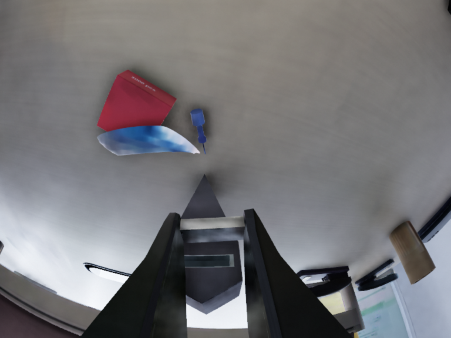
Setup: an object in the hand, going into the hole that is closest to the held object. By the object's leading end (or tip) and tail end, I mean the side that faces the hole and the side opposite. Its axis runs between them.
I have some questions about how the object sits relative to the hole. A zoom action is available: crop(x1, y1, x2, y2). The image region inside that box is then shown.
crop(150, 170, 290, 310)
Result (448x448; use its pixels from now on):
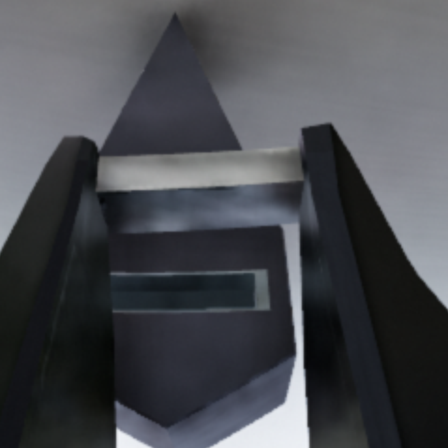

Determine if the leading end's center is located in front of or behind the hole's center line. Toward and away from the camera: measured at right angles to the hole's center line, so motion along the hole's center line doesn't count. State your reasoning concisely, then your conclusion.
Leading end at (207, 212), hole at (167, 292)
Gap along the axis ≈ 21.4 mm
Pushed straight in, it lands at (211, 277)
Its miss has a component of 10.3 px away from the viewer
Scale that way ≈ 4.93 px/mm
Offset = 10.3 / 4.93 = 2.1 mm
Final answer: behind

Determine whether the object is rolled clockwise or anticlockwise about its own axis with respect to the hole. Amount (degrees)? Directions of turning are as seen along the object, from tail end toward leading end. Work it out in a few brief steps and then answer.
Across its leading end, its midline runs from (109, 216) to (305, 205)
Matched to the hole, that would run from (109, 214) to (306, 208)
So it's rolled about 2° anticlockwise
Final answer: anticlockwise, 2°

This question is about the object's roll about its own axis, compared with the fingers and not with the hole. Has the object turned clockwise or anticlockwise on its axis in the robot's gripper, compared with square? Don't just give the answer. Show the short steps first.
Across its leading end, its midline runs from (109, 216) to (305, 205)
Square in the fingers, that would run from (109, 212) to (306, 209)
So it's rolled about 3° anticlockwise
Final answer: anticlockwise

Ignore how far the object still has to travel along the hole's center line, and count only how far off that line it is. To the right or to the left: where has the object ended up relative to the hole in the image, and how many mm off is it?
To the right, 8.2 mm

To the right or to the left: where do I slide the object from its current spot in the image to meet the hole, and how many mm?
To the left, 8.2 mm
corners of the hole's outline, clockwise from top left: (81, 274), (254, 272), (257, 307), (78, 309)
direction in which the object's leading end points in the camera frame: [-0.01, 0.79, 0.62]
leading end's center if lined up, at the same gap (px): (155, 230)
